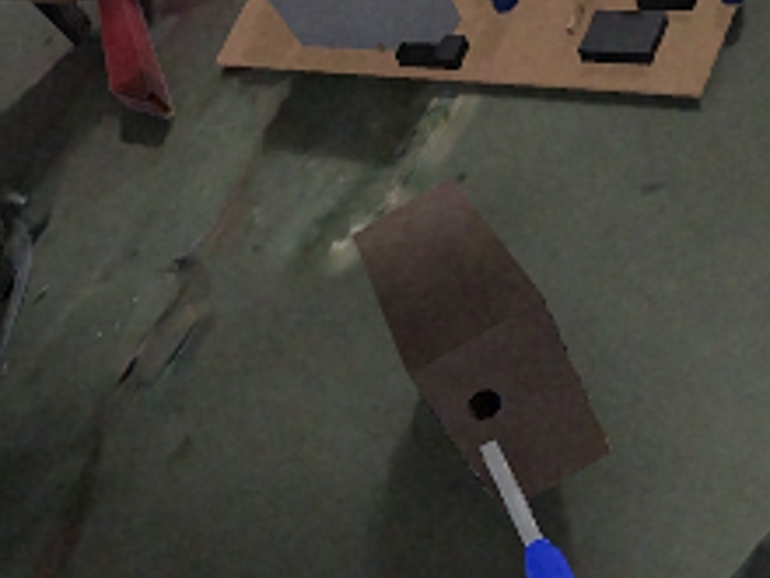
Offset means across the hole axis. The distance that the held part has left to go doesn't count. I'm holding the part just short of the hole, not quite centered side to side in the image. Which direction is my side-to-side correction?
Rightward.
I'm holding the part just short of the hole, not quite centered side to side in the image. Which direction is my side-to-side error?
Leftward.
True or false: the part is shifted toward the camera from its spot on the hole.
False
